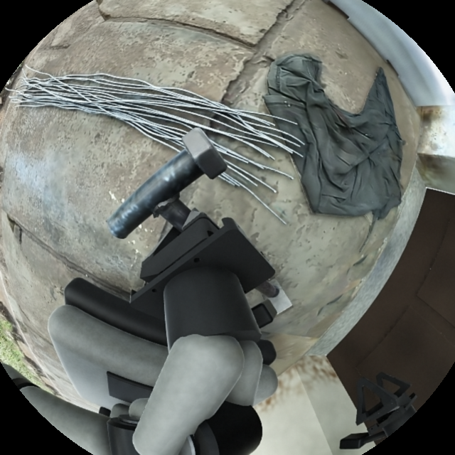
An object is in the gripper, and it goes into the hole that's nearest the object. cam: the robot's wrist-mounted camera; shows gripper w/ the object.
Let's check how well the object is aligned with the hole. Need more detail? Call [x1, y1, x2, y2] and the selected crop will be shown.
[230, 240, 330, 340]
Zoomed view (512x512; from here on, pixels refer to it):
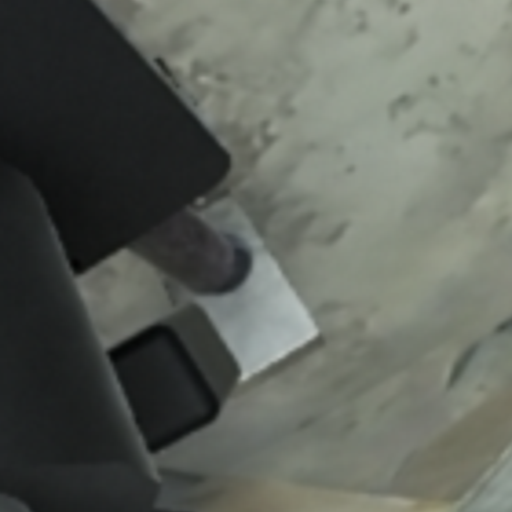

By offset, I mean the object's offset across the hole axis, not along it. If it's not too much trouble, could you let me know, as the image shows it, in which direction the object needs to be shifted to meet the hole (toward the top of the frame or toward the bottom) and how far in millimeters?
Toward the top of the frame, 3.2 mm

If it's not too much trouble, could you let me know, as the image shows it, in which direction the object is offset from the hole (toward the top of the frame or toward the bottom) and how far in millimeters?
Toward the bottom of the frame, 3.2 mm

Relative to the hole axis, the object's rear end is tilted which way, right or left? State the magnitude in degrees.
9° left

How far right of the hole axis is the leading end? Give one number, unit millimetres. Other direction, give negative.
-3.6

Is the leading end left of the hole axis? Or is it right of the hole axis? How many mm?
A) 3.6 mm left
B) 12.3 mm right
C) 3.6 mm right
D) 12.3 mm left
A
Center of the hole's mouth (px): (218, 263)
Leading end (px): (205, 264)
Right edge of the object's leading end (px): (235, 256)
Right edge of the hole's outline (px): (250, 256)
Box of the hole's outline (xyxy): [187, 232, 250, 293]
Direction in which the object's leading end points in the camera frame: [0.55, 0.57, 0.61]
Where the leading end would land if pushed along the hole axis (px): (210, 272)
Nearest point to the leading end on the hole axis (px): (213, 255)
